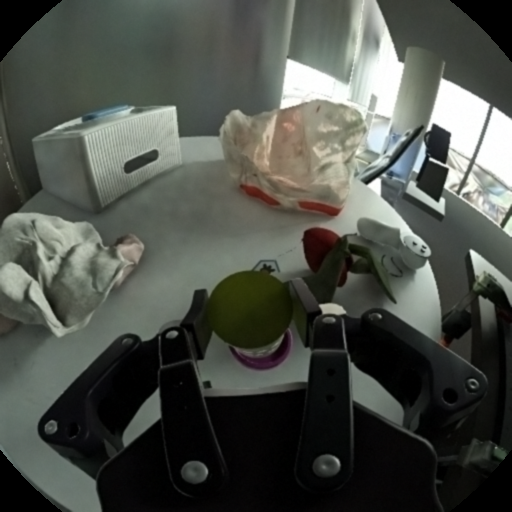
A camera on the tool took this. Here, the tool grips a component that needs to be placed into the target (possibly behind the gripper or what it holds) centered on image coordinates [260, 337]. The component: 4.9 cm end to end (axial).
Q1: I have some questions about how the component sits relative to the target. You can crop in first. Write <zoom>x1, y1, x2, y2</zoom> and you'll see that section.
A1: <zoom>180, 270, 320, 410</zoom>
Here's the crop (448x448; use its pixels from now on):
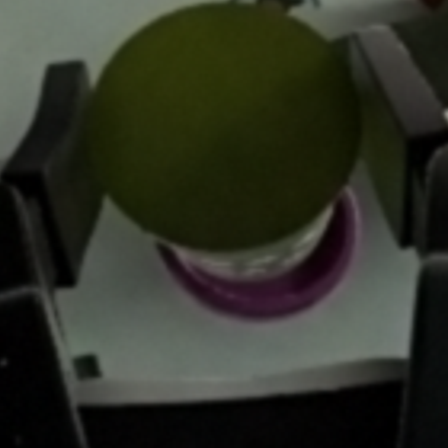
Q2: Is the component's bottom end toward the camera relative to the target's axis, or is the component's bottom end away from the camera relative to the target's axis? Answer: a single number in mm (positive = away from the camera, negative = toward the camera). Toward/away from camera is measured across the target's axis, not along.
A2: -1.1
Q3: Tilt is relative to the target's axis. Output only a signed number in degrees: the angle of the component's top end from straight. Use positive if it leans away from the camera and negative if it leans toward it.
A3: -10.1
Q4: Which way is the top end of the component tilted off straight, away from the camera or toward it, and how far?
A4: Toward the camera, 10.1 degrees
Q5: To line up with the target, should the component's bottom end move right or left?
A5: Right
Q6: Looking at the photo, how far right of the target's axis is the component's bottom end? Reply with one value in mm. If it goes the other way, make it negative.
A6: -3.3
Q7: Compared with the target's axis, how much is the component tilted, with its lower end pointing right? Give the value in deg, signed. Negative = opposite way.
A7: 6.3
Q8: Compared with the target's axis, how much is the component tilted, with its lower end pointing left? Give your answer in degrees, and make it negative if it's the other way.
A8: -6.3
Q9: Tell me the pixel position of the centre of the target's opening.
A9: (257, 216)
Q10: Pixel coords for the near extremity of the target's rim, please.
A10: (235, 297)
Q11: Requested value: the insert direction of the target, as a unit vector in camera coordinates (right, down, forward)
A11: [-0.11, 0.72, 0.69]
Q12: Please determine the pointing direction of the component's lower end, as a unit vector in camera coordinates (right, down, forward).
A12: [0.04, 0.62, 0.79]
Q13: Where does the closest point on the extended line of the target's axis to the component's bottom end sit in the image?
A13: (261, 204)
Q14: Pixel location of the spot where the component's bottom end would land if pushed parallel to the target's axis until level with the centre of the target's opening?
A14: (243, 217)
